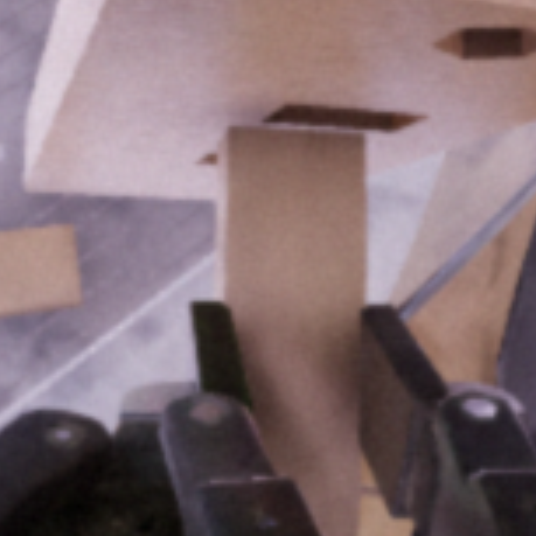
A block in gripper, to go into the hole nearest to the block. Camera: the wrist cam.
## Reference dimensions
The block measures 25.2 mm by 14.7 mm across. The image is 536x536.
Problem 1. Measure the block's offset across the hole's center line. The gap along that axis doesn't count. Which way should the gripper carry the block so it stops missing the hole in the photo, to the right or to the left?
It should carry it to the right.
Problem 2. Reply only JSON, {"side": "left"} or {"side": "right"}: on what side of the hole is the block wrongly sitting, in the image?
{"side": "left"}
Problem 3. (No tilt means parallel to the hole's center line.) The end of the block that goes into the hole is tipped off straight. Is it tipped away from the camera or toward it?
away
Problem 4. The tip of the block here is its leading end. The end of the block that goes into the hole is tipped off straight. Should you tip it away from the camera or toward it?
toward
